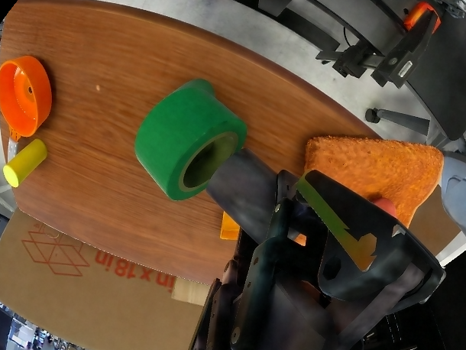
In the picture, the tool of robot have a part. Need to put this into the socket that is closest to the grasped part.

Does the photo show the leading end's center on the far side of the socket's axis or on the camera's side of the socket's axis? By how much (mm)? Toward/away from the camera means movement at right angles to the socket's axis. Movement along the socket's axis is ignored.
3 mm to the far side

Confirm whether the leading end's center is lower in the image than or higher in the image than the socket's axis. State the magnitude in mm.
5 mm higher

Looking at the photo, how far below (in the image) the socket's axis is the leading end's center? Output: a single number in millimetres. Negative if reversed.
-5

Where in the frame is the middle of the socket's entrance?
[209, 163]

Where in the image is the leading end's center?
[228, 172]

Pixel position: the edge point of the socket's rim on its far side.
[218, 170]

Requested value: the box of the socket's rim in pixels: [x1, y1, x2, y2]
[183, 136, 234, 187]

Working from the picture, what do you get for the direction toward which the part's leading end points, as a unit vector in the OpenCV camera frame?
[-0.73, -0.68, 0.08]

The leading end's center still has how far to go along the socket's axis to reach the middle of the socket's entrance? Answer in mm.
14 mm

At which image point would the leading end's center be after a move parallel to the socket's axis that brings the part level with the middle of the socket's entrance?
[215, 159]

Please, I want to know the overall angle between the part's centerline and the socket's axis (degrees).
1.2
